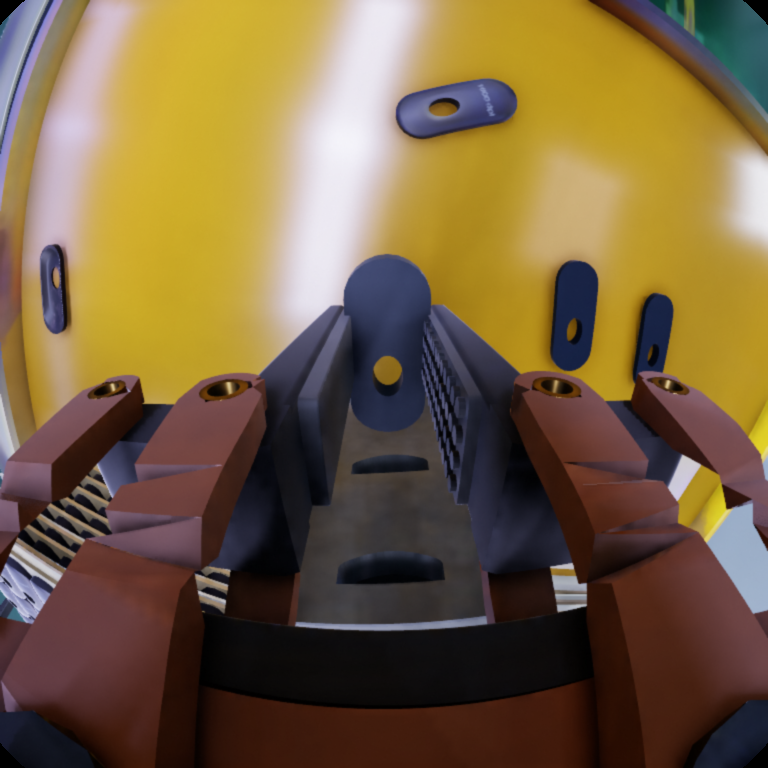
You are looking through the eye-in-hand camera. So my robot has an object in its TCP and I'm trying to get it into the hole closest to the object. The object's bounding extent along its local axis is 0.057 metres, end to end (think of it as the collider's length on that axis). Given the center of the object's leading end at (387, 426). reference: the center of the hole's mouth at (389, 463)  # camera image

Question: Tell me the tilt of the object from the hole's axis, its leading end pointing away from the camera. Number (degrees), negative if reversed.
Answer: 10
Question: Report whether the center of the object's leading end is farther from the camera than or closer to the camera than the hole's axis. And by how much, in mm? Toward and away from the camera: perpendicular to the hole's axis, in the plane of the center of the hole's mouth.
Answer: 2 mm closer
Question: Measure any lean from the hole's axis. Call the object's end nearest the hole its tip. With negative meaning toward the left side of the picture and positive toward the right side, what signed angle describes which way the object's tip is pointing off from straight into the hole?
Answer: -3°
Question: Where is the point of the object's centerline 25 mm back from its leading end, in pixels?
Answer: (387, 361)
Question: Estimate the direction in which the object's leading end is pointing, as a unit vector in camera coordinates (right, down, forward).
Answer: [0.01, 0.83, 0.55]
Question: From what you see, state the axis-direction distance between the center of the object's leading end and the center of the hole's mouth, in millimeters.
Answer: 17
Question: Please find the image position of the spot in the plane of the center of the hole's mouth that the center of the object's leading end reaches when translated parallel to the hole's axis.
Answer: (391, 466)
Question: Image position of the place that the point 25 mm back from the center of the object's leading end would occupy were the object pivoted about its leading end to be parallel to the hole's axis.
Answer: (382, 356)
